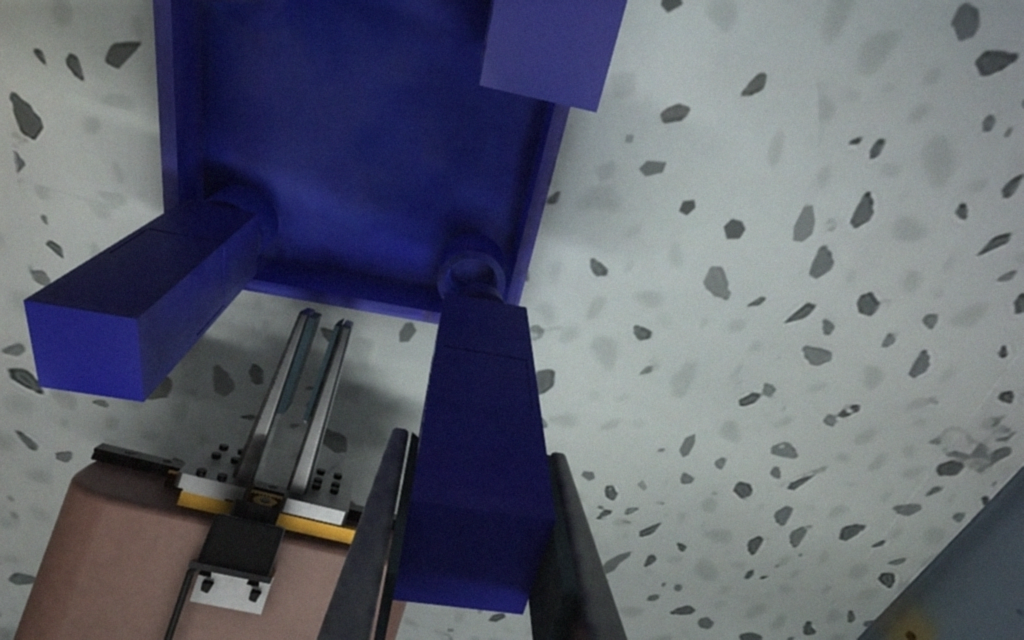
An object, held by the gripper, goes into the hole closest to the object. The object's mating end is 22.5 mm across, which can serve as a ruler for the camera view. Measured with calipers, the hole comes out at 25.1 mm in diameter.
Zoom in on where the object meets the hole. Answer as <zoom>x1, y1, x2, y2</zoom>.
<zoom>340, 150, 630, 440</zoom>
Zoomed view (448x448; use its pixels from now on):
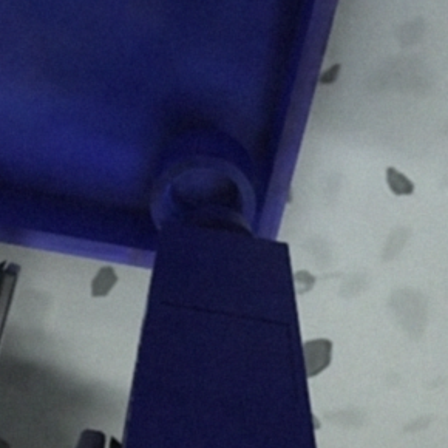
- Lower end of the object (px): (214, 240)
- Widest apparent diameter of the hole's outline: 82 px
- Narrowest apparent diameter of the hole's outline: 74 px
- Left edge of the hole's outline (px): (161, 204)
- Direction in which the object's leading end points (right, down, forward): [-0.04, -0.46, 0.89]
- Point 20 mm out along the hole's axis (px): (201, 234)
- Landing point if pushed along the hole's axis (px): (215, 179)
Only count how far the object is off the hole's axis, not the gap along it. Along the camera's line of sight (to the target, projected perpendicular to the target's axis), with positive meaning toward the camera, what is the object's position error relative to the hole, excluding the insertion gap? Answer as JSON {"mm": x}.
{"mm": 8.8}
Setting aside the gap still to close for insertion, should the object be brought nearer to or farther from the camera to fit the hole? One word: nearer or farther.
farther
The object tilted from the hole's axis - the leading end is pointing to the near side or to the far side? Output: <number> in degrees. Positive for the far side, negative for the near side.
1
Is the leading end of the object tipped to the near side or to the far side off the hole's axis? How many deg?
1° to the far side
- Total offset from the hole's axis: 9.4 mm
